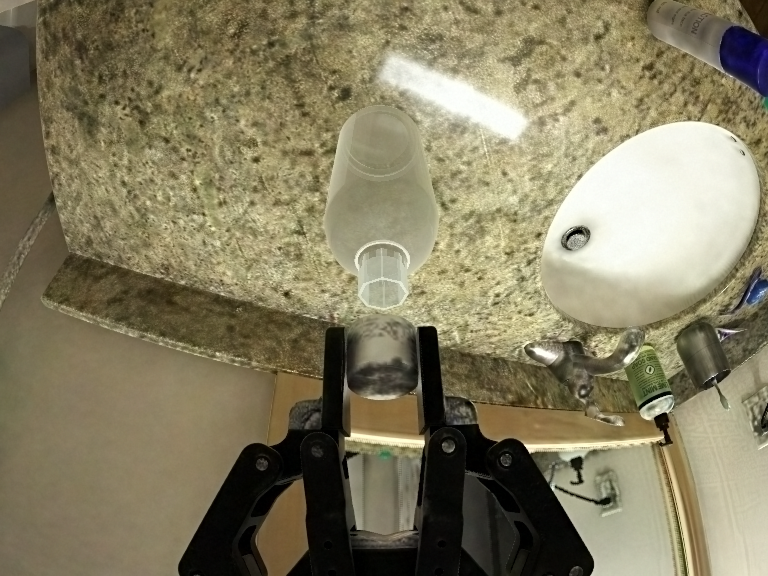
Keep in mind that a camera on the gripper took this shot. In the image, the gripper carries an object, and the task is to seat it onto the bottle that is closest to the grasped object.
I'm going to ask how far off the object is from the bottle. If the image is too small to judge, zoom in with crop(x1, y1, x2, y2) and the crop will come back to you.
crop(280, 230, 460, 410)
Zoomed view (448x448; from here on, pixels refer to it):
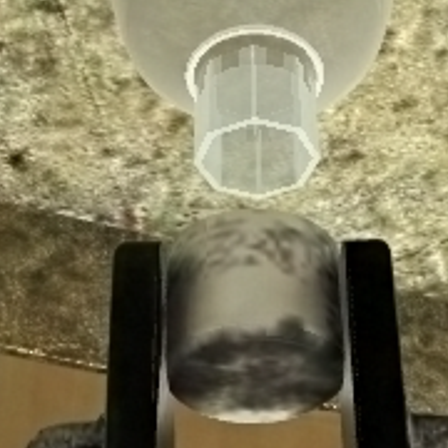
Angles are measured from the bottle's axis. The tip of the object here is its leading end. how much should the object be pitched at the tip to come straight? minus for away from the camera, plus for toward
+4°
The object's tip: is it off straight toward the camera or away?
Away, by 4°.
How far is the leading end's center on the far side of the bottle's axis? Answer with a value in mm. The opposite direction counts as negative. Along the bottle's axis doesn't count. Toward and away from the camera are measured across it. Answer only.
-3.5
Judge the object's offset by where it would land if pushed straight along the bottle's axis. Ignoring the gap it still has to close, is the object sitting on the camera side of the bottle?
Yes
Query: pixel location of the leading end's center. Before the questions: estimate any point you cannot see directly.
[253, 266]
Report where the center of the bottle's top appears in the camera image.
[256, 161]
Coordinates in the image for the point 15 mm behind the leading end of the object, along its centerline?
[254, 344]
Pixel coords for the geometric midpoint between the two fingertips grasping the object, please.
[253, 262]
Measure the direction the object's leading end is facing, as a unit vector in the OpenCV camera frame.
[-0.02, -0.70, 0.72]
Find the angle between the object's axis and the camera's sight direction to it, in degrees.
52
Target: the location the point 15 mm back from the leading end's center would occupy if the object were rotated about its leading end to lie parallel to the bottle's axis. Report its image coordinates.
[254, 347]
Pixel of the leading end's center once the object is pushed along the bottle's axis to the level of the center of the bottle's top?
[252, 148]
